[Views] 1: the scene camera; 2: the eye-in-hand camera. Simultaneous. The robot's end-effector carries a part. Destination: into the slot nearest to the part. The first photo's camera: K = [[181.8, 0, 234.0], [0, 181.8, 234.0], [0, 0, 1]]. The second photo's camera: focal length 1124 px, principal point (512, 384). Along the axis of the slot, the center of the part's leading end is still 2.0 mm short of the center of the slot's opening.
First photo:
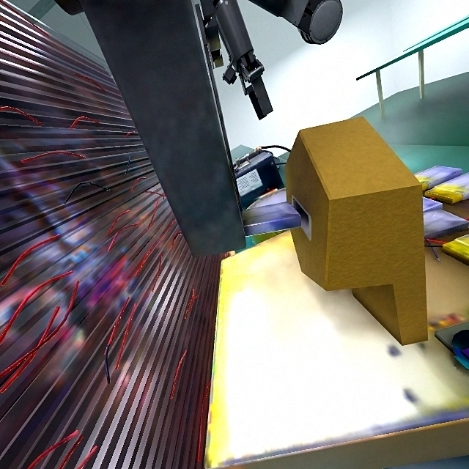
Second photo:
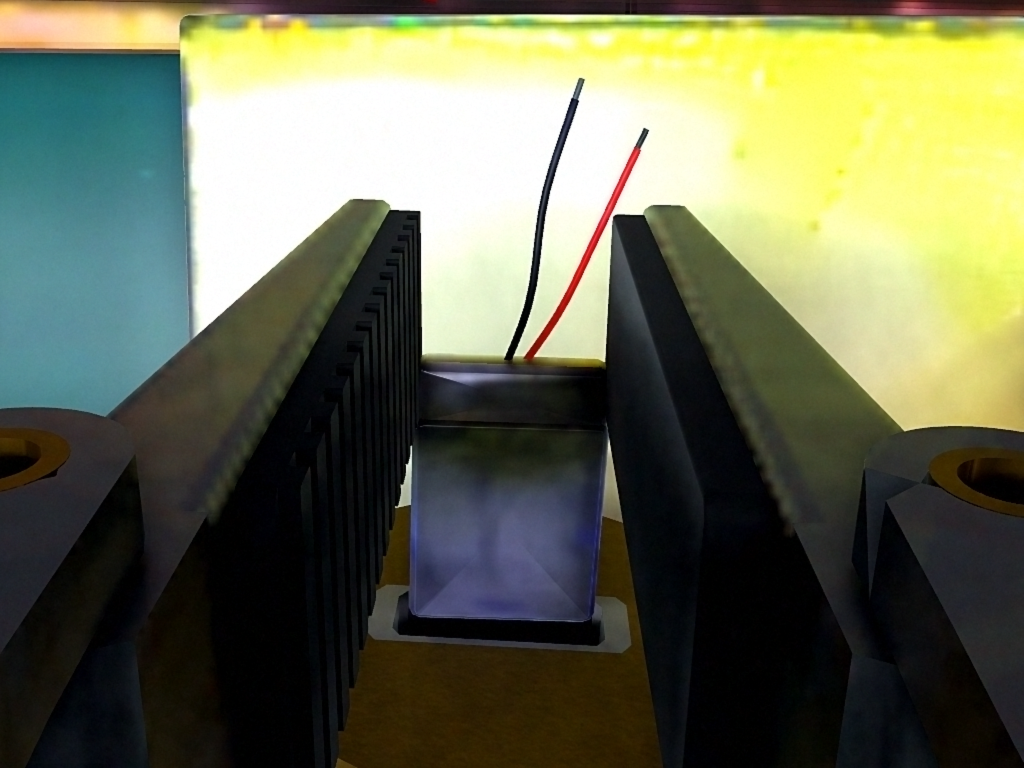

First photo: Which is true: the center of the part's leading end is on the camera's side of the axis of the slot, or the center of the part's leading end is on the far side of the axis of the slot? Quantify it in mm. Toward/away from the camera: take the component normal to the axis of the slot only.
1 mm to the camera's side
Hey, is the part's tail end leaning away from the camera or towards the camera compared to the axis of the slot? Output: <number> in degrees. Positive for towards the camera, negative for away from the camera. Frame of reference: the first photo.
0
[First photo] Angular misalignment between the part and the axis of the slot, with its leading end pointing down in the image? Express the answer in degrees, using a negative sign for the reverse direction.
-1
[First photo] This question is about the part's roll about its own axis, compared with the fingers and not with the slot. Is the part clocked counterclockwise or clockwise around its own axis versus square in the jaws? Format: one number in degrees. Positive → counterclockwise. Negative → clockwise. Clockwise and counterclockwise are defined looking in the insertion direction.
2
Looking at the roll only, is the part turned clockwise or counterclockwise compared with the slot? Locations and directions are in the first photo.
counterclockwise
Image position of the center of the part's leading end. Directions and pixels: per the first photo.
(295, 212)
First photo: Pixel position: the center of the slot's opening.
(300, 215)
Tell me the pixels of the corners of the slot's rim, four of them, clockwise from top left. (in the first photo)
(293, 197), (308, 216), (308, 236), (293, 214)
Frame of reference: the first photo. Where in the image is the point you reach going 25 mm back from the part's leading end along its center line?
(238, 223)
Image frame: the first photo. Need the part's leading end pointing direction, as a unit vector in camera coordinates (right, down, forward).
[0.98, -0.18, -0.13]
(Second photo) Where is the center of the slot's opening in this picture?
(499, 617)
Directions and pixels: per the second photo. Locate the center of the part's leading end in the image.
(501, 609)
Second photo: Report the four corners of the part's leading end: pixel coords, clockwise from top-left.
(411, 594), (589, 599), (593, 626), (408, 620)
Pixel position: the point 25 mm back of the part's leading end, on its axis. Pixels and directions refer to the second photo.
(512, 397)
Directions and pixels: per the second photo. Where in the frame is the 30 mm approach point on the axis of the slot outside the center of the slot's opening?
(513, 367)
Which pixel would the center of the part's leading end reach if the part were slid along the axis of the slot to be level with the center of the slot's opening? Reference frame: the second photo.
(500, 625)
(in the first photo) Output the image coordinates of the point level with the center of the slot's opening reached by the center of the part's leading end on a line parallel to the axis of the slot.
(300, 211)
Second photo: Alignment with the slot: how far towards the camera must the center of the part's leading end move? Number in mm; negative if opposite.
-2
